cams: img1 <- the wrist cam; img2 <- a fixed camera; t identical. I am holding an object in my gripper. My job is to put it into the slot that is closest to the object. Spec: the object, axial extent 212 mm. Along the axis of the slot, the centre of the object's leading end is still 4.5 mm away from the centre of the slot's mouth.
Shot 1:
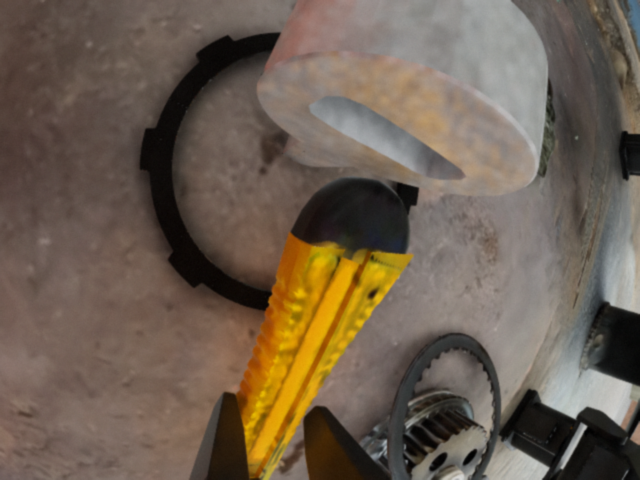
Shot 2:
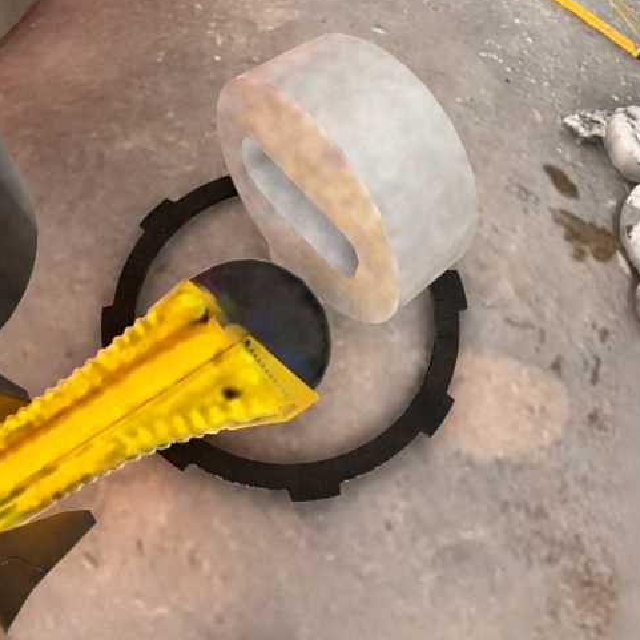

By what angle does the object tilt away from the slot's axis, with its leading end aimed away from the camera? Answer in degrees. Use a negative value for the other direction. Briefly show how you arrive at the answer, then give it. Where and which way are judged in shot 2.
If it were straight, the object would be seen about 72° from end-on
It's seen about 77° from end-on
Its tail end leans 77 - 72 = 5° farther from the camera, so its leading end points closer to the camera
Final answer: -5
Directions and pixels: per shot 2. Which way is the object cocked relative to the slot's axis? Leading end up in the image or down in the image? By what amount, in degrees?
Down, 2°
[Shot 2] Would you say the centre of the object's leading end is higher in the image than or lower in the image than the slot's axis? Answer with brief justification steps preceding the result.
Leading end at (314, 295), slot at (295, 208)
Gap along the axis ≈ 4.5 mm
Pushed straight in, it lands at (327, 286)
Its miss has a component of 81.4 px down in the image
Scale that way ≈ 3.99 px/mm
Offset = 81.4 / 3.99 = 20.4 mm
Final answer: Lower
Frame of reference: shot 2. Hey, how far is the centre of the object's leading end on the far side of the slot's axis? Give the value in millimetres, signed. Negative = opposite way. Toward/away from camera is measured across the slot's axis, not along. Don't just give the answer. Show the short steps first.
Shot 2: leading end at (314, 295), slot at (295, 208)
Shot 1: leading end at (381, 184), slot at (392, 144)
Let g be the gap along the axis, d the offset away from shot 2's camera, and s the offset downward in shot 2
s ≈ 20.4 mm
In shot 2 it looks 8.6 mm out along the axis: 0.93 g + 0.37 d - 0.03 s = 8.6
In shot 1 it looks 0.4 mm across the axis (right is positive): -0.82 d + 0.57 s = 0.4
Solving: g = 4.5 mm, d = 13.7 mm
Final answer: +13.7
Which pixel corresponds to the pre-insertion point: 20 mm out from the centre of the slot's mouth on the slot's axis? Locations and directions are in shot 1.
(367, 223)
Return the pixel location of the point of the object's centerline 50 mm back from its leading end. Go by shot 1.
(315, 330)
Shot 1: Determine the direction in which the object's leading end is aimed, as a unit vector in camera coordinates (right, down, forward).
[0.41, -0.91, -0.02]
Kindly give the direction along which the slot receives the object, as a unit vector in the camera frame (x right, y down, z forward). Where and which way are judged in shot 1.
[0.32, -0.95, 0.01]
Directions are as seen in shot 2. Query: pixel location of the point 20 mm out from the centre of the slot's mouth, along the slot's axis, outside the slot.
(228, 253)
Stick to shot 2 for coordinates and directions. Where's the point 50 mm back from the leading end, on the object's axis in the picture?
(151, 403)
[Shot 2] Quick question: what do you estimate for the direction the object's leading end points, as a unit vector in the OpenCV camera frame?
[0.79, -0.51, 0.33]
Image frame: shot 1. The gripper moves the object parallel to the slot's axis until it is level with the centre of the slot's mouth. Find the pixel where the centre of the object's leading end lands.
(385, 170)
